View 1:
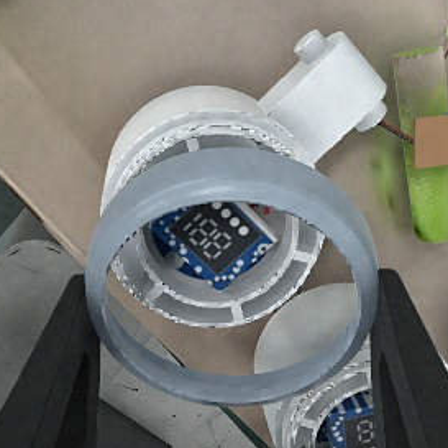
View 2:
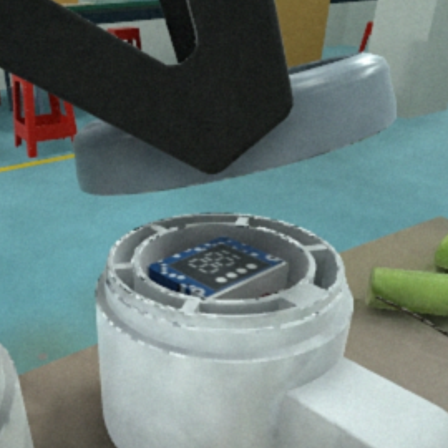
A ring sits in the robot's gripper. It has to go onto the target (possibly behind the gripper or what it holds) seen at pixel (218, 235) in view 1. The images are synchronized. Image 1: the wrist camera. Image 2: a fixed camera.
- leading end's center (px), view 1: (231, 276)
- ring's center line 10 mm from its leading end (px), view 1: (230, 307)
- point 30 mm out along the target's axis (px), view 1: (233, 288)
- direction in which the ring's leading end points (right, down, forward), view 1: [0.05, -0.56, 0.83]
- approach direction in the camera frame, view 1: [-0.10, -0.36, 0.93]
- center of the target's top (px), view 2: (220, 254)
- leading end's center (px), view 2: (225, 151)
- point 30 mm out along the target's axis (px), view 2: (231, 114)
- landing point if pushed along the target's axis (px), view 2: (218, 255)
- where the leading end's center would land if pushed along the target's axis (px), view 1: (220, 237)
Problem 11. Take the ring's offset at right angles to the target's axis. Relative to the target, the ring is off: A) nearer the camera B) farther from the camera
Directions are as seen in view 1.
B
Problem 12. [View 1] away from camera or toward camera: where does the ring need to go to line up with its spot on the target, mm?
toward camera, 0.8 mm
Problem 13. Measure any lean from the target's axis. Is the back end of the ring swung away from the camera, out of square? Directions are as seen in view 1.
Yes
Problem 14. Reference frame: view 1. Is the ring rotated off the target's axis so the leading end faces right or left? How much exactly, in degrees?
11 deg right
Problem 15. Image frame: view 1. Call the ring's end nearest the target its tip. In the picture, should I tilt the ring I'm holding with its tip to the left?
Yes
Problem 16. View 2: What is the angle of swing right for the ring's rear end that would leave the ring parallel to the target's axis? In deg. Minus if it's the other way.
13
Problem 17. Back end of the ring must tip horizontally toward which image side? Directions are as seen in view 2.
Right
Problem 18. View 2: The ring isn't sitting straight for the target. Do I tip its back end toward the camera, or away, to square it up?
Toward
